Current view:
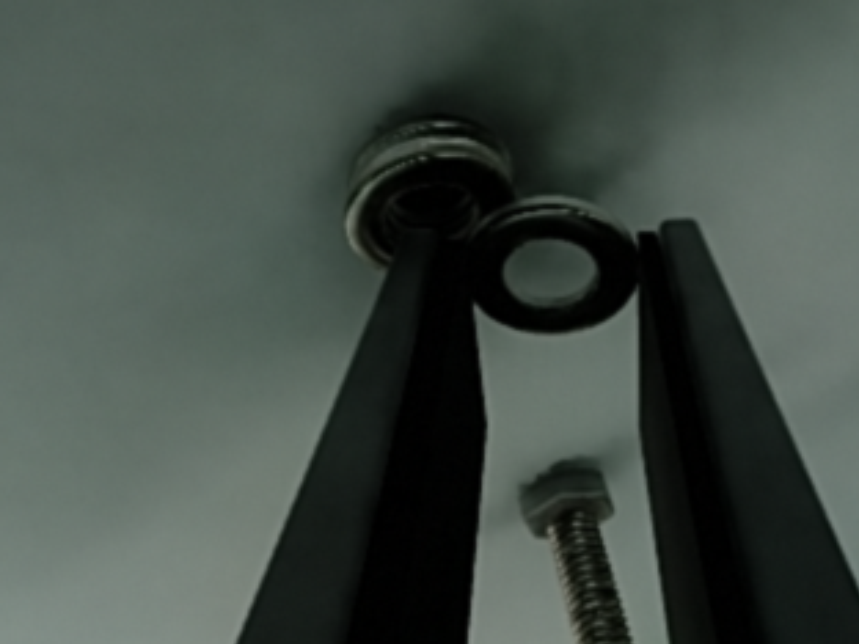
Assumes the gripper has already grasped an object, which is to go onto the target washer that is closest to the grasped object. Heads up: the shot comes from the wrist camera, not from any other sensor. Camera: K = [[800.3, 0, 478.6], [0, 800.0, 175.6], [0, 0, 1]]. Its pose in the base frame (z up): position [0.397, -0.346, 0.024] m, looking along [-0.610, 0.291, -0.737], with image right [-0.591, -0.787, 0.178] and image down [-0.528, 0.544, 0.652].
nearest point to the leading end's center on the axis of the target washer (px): (439, 256)
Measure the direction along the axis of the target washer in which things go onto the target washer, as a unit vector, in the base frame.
[0.00, 0.00, -1.00]
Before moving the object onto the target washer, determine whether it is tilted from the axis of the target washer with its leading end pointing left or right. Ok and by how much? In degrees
right, 12°
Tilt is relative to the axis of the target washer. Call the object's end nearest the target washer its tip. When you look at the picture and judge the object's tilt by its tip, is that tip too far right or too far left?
The tip is too far right.
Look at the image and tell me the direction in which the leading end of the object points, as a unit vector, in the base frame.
[-0.22, -0.13, -0.97]
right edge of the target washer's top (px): (517, 198)
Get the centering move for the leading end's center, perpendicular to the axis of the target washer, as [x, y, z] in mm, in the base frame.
[10.4, 7.7, 0.0]
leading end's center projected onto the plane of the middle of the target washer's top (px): (538, 230)
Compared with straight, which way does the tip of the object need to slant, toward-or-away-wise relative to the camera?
Toward the camera
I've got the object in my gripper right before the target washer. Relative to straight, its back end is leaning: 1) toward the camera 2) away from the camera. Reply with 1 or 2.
1
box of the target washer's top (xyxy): [344, 154, 517, 279]
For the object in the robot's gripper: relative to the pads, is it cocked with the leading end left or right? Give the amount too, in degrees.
Can't tell exactly from this view: probably between 21° left and 15° right. I'd look again from closer, or from another side.
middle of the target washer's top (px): (432, 221)
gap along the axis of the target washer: 0.54 cm
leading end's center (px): (549, 263)
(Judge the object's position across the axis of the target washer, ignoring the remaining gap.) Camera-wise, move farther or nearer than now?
Nearer
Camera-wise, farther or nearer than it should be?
Farther
